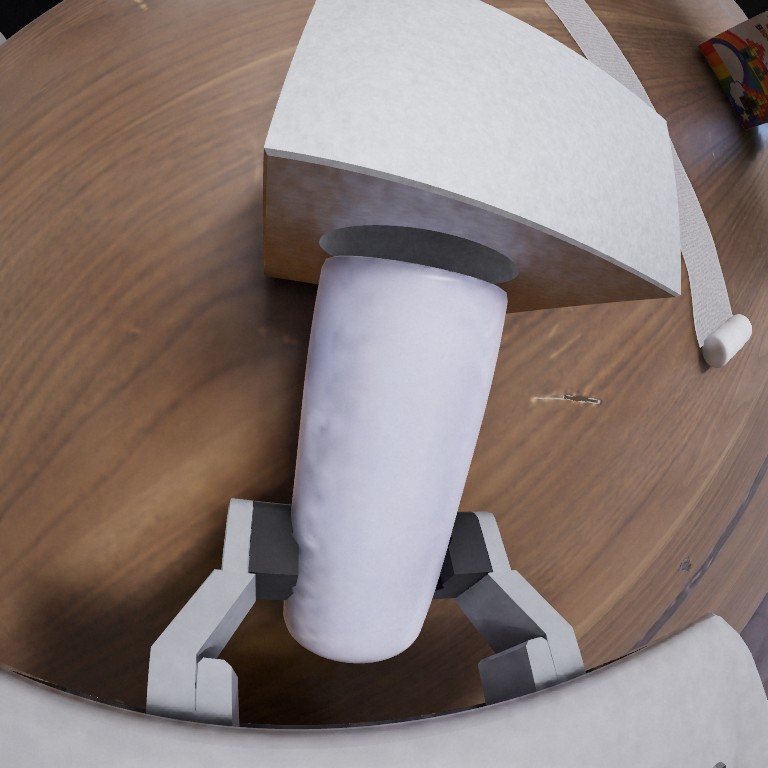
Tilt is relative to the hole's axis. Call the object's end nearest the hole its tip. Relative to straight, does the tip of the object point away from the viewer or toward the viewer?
toward

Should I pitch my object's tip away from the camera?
Yes.

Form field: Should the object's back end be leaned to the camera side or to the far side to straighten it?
The back end should be leaned 8° to the camera side.

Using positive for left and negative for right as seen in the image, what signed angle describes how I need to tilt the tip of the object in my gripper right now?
2°
